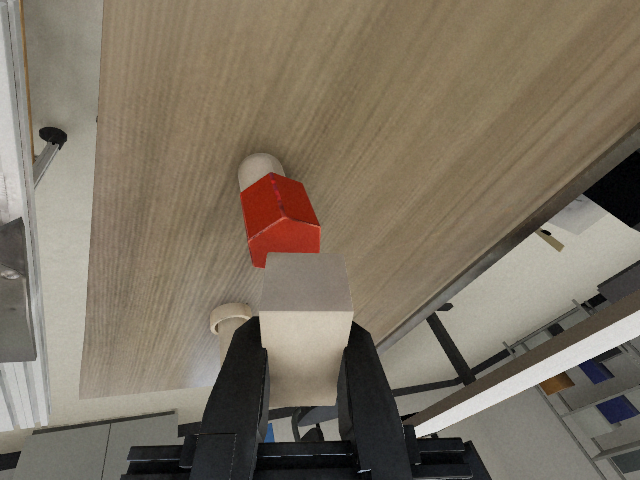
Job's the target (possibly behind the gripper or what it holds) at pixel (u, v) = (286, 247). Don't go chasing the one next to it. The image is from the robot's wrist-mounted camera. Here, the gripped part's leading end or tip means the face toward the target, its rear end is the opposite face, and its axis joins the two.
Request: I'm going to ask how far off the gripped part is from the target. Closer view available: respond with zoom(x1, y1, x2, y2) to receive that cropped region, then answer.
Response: zoom(140, 160, 410, 430)
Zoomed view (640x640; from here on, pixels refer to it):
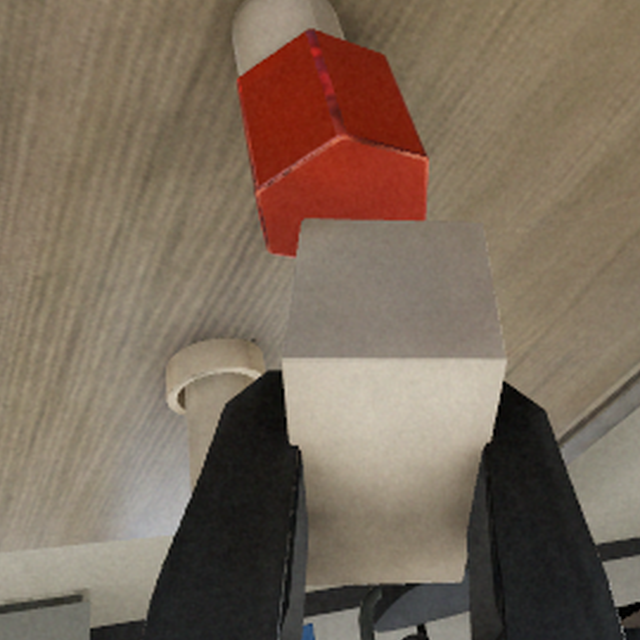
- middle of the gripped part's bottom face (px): [387, 348]
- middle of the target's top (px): [346, 207]
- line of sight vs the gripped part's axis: 49 deg
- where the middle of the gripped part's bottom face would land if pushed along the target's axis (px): [345, 200]
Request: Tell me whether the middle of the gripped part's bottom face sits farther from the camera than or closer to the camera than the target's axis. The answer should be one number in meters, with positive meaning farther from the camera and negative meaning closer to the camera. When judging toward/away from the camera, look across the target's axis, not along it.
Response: -0.0023
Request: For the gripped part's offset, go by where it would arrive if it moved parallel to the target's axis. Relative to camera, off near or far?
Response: Near
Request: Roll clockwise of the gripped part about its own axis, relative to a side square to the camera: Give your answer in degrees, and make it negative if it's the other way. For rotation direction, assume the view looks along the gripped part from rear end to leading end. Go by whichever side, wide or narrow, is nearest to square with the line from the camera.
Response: +2
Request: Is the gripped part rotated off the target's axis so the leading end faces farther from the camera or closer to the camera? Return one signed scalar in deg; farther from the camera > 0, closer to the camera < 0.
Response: +13
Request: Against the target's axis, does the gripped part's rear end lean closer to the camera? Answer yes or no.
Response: yes
